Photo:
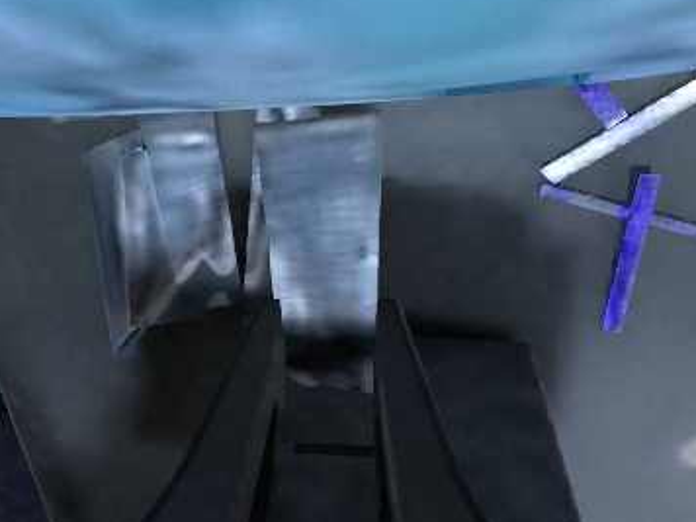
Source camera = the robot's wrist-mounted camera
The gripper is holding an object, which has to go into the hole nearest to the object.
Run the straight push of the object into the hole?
Not yet. Swing the object's rear end 16° farther from the camera, pivoting on its leading end. Shift the object 1 mm right and 2 mm farther from the camera. Then guide it straight in.
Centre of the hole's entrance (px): [338, 450]
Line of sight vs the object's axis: 29°
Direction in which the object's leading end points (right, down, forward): [0.06, 0.75, 0.66]
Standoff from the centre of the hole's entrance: 18 mm
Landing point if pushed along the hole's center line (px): [331, 458]
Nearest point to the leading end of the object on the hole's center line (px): [337, 381]
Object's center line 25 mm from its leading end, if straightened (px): [326, 275]
